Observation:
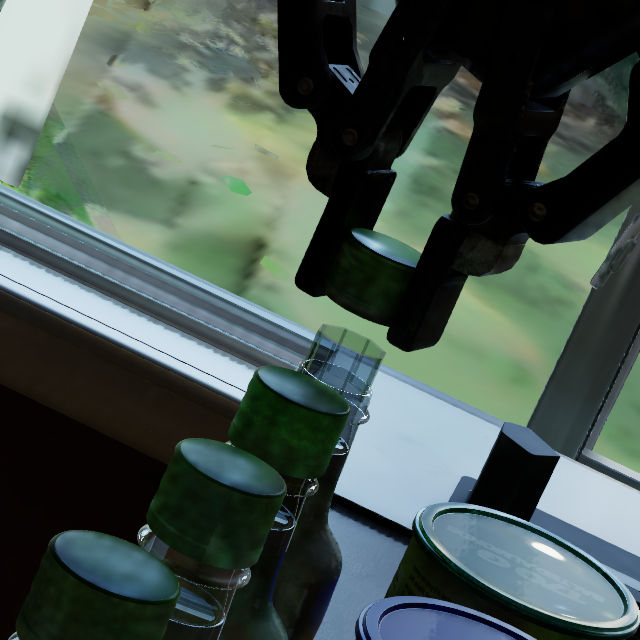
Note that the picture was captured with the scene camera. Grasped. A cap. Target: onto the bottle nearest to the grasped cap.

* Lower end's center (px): [365, 306]
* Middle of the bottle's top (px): [352, 341]
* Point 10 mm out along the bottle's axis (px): [366, 308]
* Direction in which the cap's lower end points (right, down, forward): [-0.39, 0.88, 0.27]
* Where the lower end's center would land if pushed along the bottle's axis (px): [349, 342]
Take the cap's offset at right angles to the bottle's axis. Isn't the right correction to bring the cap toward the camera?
No
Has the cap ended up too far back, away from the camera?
No
